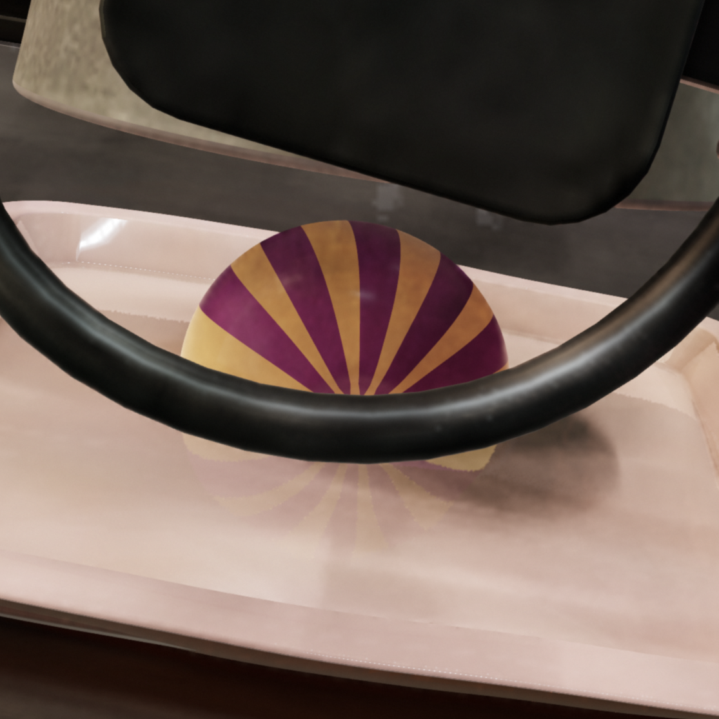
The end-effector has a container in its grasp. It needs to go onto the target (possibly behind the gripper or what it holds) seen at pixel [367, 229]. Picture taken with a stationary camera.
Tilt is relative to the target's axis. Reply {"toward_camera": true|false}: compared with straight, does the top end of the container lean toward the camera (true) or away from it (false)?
{"toward_camera": false}

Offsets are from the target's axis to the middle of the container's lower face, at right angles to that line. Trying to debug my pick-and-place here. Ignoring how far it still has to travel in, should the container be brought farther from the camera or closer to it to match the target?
Farther
